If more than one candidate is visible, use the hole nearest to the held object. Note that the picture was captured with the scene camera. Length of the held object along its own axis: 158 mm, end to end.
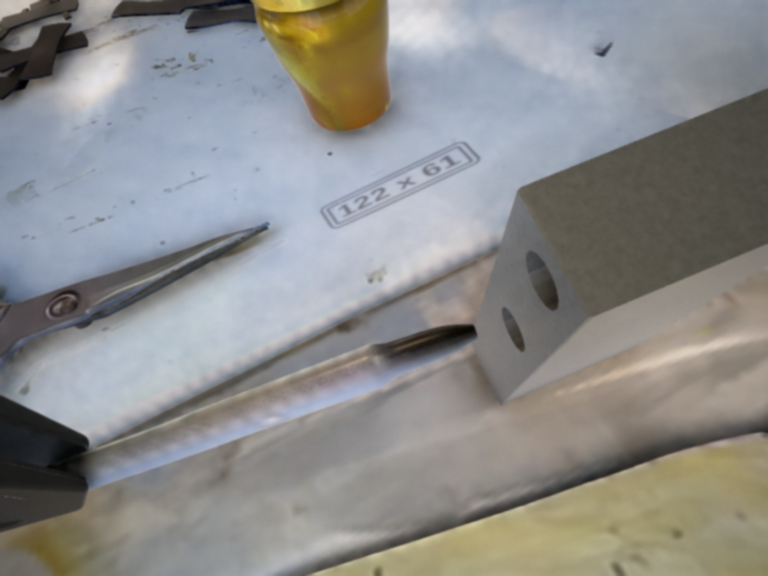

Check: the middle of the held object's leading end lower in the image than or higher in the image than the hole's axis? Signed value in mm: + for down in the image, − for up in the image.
-3
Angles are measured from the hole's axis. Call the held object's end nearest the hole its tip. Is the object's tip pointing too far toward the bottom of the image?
Yes
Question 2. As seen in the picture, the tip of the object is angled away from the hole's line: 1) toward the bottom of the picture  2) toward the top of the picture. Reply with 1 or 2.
1
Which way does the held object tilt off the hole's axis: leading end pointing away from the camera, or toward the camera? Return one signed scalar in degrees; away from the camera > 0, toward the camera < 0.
-4
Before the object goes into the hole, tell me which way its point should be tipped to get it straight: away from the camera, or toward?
Away
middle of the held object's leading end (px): (476, 331)
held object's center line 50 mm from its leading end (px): (267, 404)
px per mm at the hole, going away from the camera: 1.1
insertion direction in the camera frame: [0.92, -0.38, 0.06]
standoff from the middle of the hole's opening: 8 mm
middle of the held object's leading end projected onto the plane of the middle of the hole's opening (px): (510, 316)
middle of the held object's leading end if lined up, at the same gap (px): (479, 343)
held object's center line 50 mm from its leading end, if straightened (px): (267, 417)
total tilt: 5°
